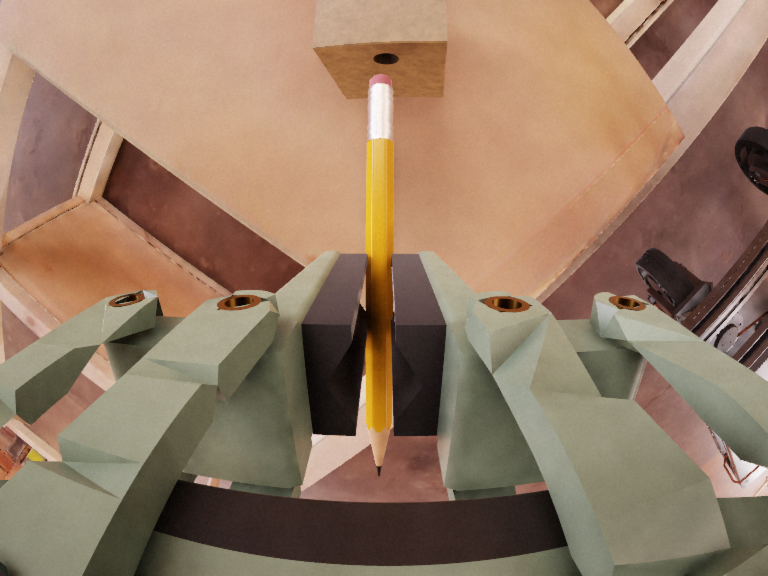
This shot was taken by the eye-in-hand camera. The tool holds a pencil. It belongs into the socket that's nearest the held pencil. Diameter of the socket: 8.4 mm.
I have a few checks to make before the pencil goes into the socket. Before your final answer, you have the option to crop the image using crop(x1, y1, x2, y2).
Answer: crop(290, 10, 460, 180)
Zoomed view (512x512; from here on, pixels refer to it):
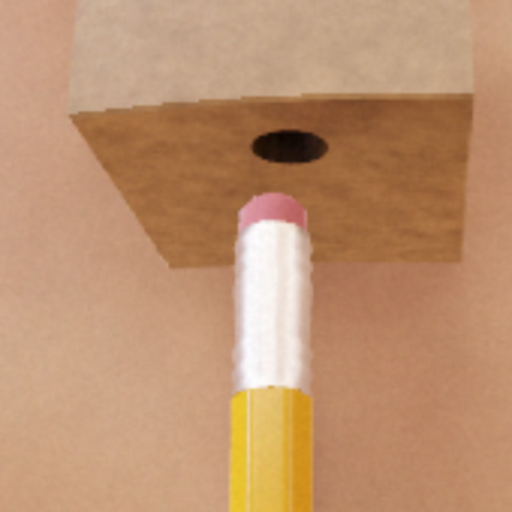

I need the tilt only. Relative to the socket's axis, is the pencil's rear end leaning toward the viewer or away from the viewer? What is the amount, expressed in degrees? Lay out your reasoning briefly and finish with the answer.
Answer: Leading end at [273, 204]
30 mm back along its center line: [271, 477]
If it were straight, that would be at [268, 483]
The difference has a component of 4.6 px toward the viewer
At about 1.86 px/mm, that's 4.6 / 1.86 = 2.5 mm
Its rear end leans asin(2.5 / 30) = 5° that way, so its leading end points away from the viewer
So: Toward, 5°

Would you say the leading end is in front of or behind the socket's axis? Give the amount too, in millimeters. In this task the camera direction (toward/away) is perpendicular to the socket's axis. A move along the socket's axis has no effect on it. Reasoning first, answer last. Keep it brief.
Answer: Leading end at [273, 204], socket at [289, 147]
Gap along the axis ≈ 9.8 mm
Pushed straight in, it lands at [275, 124]
Its miss has a component of 22.6 px toward the viewer
Scale that way ≈ 4.2 px/mm
Offset = 22.6 / 4.2 = 5.4 mm
So: In front, 5.4 mm

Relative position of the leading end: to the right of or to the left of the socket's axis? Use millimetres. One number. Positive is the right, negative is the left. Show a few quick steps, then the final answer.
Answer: Leading end at [273, 204], socket at [289, 147]
Gap along the axis ≈ 9.8 mm
Pushed straight in, it lands at [275, 124]
Its miss has a component of 14.7 px to the left
Scale that way ≈ 9.46 px/mm
Offset = 14.7 / 9.46 = 1.6 mm
So: -1.6
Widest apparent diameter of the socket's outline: 77 px
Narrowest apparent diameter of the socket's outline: 34 px
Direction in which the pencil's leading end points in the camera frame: [0.01, -1.00, -0.06]
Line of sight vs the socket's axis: 62°
